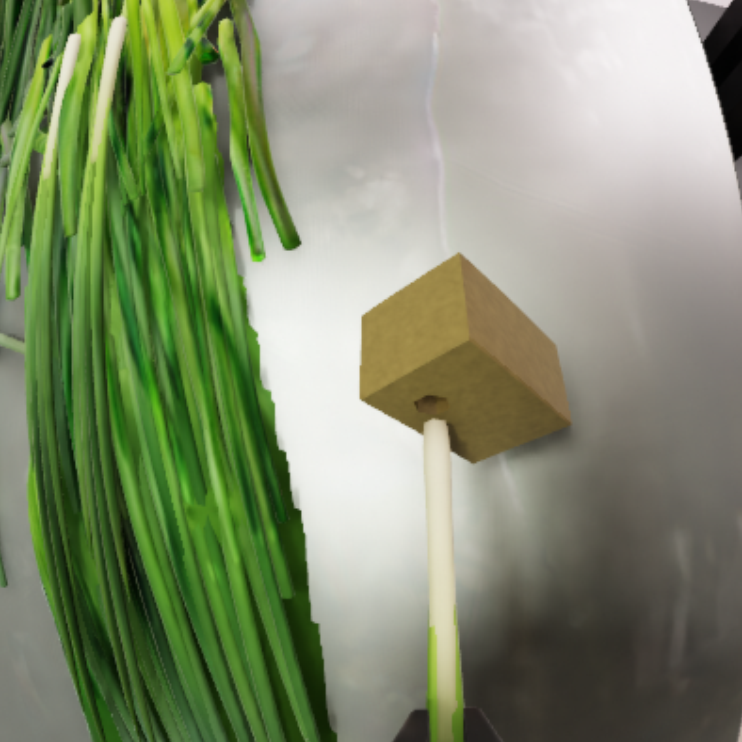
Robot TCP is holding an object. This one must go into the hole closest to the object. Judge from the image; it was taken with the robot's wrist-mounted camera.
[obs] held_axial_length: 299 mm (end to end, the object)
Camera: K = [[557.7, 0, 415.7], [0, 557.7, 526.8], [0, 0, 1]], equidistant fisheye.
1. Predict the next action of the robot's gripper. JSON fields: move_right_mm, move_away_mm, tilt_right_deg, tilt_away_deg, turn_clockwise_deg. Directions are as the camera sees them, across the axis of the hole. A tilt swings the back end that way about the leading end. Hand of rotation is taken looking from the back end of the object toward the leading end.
{"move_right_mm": -0.6, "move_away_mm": -5.5, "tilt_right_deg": 1, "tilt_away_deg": 1, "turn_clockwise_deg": 0}
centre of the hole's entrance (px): [432, 405]
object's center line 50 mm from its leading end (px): [443, 623]
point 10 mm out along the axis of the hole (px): [434, 441]
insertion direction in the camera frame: [-0.03, -0.93, 0.37]
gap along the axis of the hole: 1.0 mm
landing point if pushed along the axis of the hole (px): [435, 417]
